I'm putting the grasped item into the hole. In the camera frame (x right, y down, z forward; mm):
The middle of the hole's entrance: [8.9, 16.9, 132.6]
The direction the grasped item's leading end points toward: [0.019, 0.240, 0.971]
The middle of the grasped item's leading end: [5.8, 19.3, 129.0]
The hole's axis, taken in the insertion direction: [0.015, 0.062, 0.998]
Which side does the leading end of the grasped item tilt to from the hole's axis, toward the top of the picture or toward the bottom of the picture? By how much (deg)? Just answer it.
Down, 10 degrees
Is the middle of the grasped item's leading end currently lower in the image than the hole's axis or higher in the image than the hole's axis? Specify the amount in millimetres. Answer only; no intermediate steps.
Lower, 3 mm
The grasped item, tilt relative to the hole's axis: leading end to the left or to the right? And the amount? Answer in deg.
0 degrees
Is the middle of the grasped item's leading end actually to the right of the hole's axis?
No
